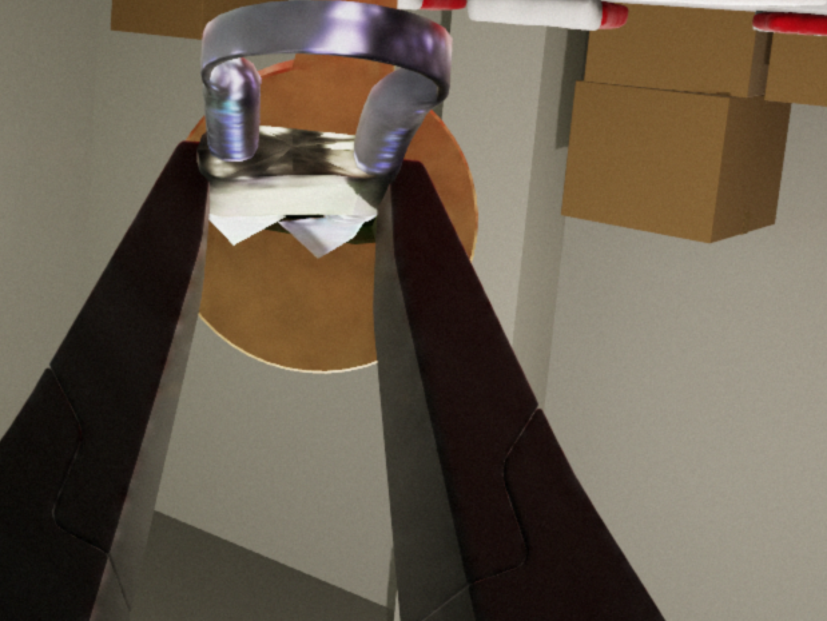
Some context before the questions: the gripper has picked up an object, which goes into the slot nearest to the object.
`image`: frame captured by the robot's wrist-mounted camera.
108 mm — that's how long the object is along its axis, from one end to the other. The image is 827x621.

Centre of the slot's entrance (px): (319, 222)
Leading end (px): (276, 251)
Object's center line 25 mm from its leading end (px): (282, 223)
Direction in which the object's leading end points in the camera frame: [-0.02, 0.23, 0.97]
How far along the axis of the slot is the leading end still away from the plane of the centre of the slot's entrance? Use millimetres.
Unclear when looking along the axis: roughly 5 to 28 mm. A side view would settle it.
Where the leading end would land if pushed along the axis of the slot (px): (279, 228)
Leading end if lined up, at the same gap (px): (320, 245)
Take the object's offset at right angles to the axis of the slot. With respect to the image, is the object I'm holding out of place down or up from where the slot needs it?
down
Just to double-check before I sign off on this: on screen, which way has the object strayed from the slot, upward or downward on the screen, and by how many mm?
Downward, 1.2 mm
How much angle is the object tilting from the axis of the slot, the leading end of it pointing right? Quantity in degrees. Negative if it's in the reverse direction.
-3.9
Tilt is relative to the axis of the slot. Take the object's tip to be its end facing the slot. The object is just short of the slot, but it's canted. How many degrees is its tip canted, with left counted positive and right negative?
+3.9°
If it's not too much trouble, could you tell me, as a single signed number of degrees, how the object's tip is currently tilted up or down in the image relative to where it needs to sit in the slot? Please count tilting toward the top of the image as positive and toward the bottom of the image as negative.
-21.7°
